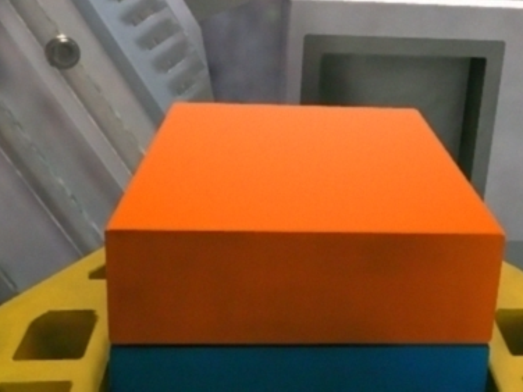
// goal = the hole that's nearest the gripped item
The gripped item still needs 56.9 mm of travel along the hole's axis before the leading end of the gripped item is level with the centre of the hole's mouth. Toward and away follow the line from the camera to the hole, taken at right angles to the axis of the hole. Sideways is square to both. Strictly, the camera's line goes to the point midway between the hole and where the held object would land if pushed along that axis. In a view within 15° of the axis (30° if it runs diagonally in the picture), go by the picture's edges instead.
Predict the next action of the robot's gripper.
Swing the gripped item's rear end 4 degrees right and 2 degrees farther from the camera, pivoting on its leading end. Move the gripped item 36.6 mm right and 22.1 mm farther from the camera. Then slide it straight in.
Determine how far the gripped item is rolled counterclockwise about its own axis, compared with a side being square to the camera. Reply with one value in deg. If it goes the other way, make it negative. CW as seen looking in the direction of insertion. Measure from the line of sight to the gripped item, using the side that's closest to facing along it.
-5
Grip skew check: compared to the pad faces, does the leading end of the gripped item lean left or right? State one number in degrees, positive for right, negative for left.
0
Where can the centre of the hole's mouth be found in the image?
(397, 135)
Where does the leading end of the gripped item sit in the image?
(292, 215)
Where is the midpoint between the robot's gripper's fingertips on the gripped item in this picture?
(294, 239)
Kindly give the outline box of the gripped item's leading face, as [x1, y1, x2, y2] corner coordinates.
[172, 101, 417, 317]
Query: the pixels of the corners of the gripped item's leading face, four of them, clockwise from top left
(172, 101), (417, 107), (398, 317), (174, 317)
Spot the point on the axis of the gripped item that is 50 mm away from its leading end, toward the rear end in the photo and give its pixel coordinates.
(300, 371)
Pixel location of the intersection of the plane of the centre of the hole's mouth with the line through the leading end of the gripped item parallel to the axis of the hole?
(273, 131)
